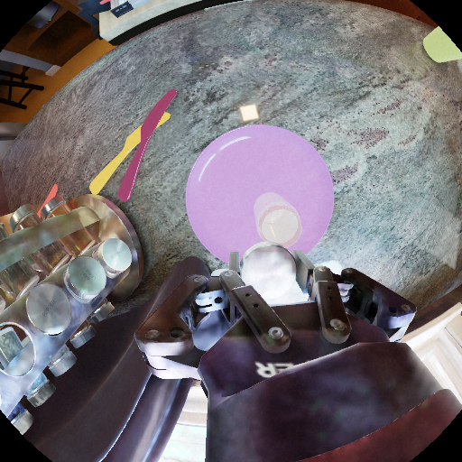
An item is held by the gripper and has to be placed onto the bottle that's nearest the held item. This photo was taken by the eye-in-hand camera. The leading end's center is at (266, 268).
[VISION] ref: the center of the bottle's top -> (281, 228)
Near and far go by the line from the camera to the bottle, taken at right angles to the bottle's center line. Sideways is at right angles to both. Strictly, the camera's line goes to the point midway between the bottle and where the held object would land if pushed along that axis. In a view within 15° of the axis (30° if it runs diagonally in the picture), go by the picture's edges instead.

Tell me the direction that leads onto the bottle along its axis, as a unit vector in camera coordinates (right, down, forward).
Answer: [0.07, -0.31, 0.95]
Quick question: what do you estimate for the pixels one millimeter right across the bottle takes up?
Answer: 1.1
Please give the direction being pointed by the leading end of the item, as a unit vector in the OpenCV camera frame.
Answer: [0.01, -0.13, 0.99]
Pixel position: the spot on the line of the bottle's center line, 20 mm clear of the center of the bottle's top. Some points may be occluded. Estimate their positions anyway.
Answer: (285, 236)
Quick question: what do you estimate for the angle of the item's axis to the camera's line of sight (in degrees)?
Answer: 20
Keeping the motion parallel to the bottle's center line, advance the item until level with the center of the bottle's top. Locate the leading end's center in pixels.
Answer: (264, 256)
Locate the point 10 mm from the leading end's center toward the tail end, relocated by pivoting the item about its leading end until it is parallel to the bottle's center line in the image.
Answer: (267, 274)
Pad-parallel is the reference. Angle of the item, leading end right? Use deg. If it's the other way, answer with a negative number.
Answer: 1
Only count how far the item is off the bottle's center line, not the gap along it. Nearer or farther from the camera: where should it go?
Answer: nearer
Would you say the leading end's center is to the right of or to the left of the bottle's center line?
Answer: left
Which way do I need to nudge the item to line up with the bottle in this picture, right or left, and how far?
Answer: Right, 22 mm
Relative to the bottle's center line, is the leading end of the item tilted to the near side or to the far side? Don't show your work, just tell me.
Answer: far side
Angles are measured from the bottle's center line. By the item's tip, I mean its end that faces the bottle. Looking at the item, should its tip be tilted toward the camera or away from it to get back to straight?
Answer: toward
